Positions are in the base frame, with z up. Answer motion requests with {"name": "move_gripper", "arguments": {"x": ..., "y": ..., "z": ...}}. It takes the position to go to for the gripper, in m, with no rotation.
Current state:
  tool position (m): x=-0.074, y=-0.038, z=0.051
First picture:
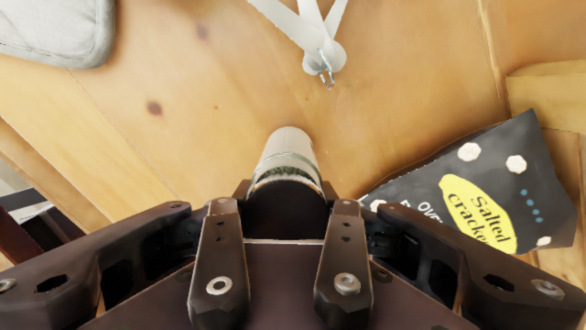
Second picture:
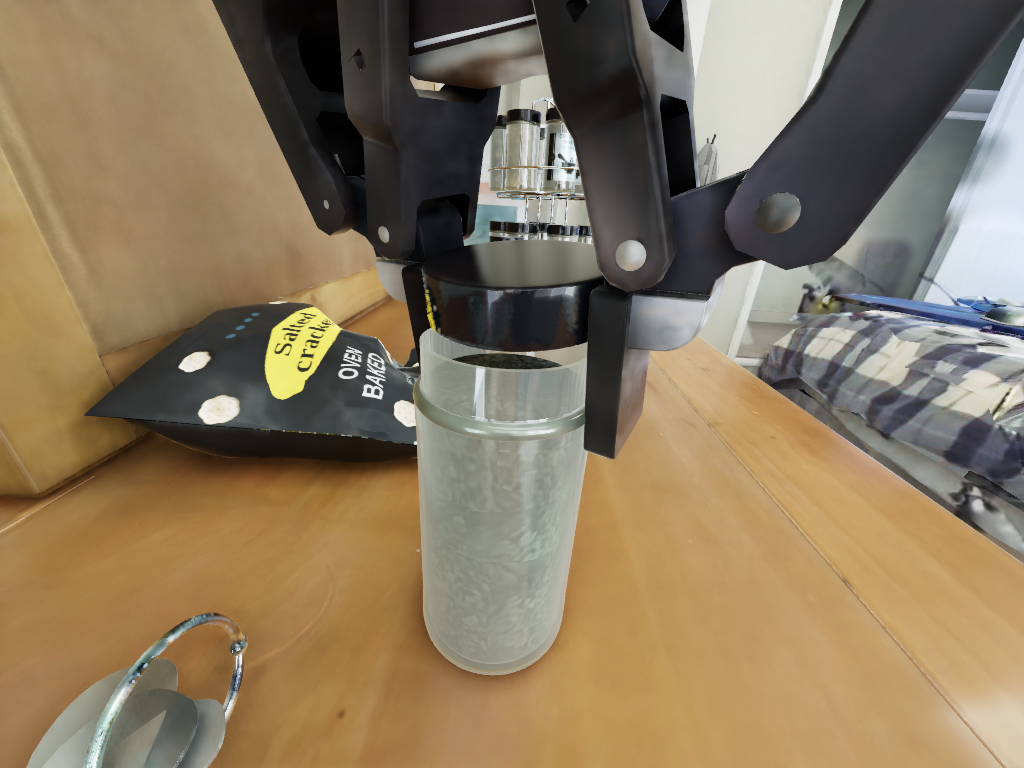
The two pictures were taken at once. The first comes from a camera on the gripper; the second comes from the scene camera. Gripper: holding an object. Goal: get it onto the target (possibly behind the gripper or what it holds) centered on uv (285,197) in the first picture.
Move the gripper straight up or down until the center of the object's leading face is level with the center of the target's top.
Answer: {"name": "move_gripper", "arguments": {"x": -0.074, "y": -0.038, "z": 0.046}}
